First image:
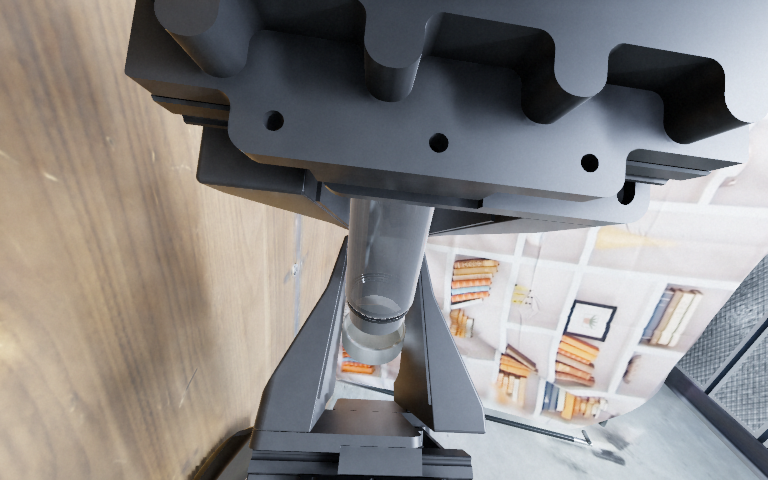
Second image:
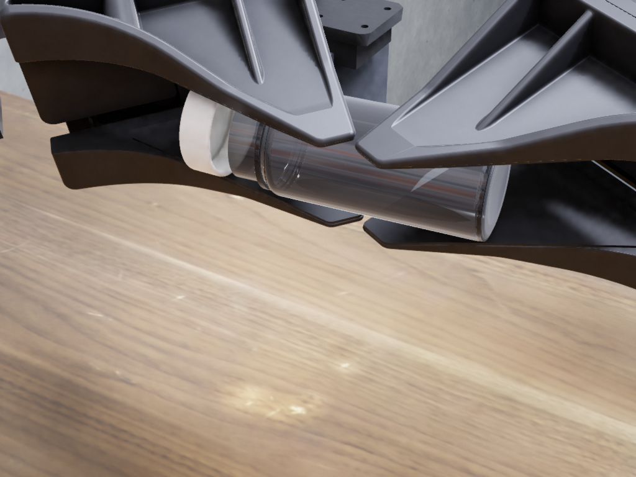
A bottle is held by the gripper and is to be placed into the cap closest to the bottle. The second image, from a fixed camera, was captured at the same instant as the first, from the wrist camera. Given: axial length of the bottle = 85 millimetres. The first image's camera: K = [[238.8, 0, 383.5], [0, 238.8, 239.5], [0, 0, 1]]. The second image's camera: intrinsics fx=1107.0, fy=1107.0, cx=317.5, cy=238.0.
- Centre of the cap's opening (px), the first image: [374, 324]
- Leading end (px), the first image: [376, 313]
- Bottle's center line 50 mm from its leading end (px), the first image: [388, 233]
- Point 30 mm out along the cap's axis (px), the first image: [380, 279]
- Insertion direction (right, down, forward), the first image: [-0.12, 0.90, 0.41]
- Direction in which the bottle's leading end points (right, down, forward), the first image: [-0.12, 0.88, 0.46]
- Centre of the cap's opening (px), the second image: [234, 125]
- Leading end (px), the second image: [247, 132]
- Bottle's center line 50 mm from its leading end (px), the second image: [390, 162]
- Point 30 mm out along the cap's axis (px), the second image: [315, 145]
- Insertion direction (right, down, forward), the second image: [-0.90, -0.26, 0.34]
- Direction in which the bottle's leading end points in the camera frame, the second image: [-0.93, -0.22, 0.31]
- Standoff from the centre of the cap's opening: 0.6 cm
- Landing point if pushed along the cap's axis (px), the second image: [231, 128]
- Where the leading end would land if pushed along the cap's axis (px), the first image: [375, 321]
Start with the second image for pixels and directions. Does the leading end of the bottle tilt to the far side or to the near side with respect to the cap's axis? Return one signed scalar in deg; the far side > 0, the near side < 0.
-2.2
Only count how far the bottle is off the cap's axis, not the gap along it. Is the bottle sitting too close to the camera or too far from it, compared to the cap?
Too close
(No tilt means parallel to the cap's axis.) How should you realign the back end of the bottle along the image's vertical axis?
Tilt it down
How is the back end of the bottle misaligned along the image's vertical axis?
Tilted up
